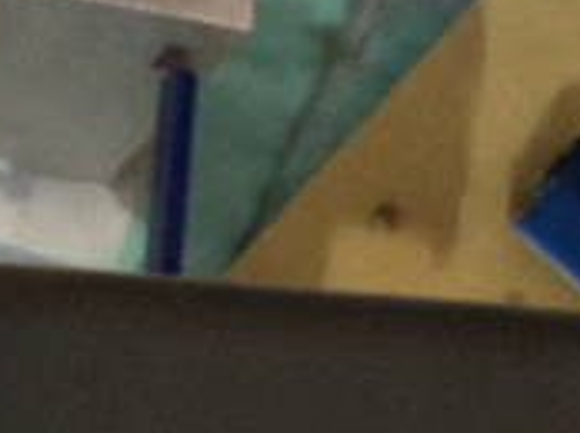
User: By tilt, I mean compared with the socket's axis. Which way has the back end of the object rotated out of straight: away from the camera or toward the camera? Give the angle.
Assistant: Away from the camera, 8°
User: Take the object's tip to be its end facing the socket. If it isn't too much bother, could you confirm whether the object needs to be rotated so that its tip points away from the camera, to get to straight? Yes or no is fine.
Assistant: Yes
